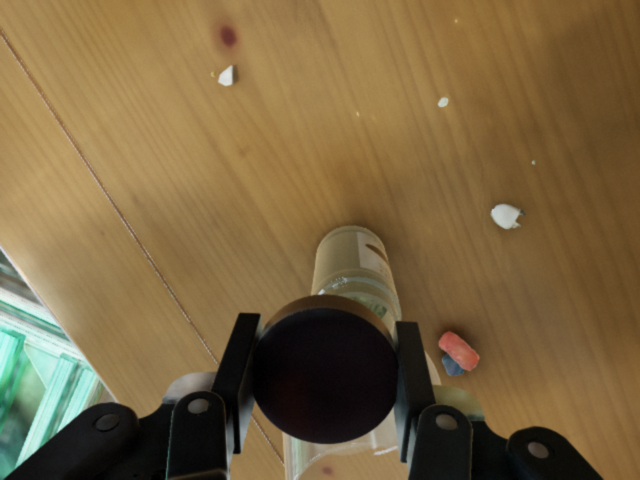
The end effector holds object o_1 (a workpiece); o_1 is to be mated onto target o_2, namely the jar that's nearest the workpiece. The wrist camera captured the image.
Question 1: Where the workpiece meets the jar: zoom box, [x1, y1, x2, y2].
[140, 120, 500, 480]
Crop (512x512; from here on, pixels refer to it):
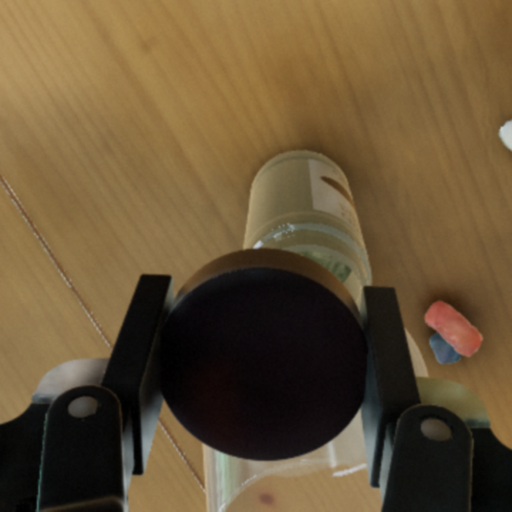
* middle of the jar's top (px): (306, 303)
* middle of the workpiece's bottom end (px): (264, 340)
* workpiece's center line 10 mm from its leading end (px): (262, 364)
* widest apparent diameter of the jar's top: 130 px
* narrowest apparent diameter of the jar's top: 111 px
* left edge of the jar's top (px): (240, 303)
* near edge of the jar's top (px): (306, 244)
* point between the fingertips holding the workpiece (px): (264, 310)
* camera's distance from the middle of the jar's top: 19.5 cm
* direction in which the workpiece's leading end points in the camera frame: [0.05, -0.24, 0.97]
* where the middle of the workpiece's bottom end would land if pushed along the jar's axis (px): (269, 249)

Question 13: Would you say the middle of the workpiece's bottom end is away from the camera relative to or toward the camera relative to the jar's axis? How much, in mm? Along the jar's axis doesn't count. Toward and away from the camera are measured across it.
toward, 17.7 mm

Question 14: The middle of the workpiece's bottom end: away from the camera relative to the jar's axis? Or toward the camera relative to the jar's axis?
toward

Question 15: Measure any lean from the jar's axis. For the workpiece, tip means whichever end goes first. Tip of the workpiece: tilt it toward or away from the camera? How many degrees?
Toward, 6°

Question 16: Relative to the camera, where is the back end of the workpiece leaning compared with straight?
Toward the camera

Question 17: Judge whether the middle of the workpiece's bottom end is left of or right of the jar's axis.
left

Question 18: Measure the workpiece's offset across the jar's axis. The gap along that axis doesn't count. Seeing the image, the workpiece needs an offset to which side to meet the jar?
The right
